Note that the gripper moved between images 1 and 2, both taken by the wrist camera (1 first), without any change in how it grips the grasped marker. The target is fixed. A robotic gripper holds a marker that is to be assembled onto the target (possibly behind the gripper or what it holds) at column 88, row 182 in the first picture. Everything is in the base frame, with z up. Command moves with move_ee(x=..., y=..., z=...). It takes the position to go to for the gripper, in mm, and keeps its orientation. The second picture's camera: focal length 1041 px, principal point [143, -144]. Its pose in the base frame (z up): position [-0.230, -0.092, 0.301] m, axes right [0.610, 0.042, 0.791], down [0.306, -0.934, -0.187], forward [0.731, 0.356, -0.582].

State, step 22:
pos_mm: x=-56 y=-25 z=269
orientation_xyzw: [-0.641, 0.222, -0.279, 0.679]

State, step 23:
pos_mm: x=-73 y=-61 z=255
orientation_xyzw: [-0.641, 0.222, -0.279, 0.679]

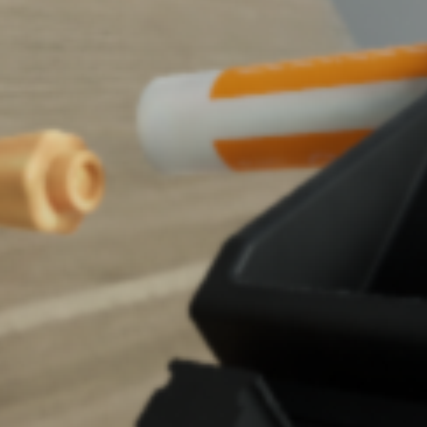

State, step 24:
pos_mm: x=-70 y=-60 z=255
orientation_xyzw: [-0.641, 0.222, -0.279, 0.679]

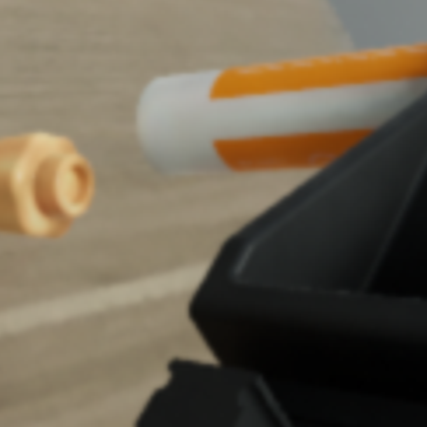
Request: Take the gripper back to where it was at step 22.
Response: move_ee(x=-56, y=-25, z=269)
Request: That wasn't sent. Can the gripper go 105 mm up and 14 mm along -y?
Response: move_ee(x=-70, y=-74, z=360)
